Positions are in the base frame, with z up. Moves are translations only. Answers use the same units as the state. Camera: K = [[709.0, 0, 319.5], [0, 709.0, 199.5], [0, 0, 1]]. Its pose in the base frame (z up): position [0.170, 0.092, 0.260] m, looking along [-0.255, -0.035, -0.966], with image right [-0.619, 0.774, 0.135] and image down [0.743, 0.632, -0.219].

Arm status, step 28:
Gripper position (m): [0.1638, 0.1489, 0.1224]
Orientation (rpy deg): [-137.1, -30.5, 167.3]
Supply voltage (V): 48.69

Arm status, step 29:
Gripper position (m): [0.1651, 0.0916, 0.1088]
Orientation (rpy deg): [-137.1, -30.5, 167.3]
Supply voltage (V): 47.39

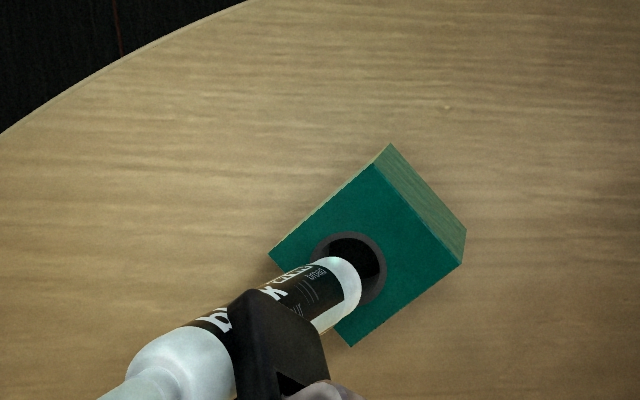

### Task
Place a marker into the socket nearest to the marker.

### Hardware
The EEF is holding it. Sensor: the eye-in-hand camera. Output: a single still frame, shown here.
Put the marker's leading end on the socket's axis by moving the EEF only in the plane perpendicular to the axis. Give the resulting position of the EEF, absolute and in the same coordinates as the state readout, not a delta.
[0.1625, 0.0921, 0.1106]

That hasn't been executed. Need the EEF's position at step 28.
[0.1638, 0.1489, 0.1224]

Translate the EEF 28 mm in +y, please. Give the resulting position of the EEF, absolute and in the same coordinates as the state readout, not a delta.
[0.1651, 0.1196, 0.1088]
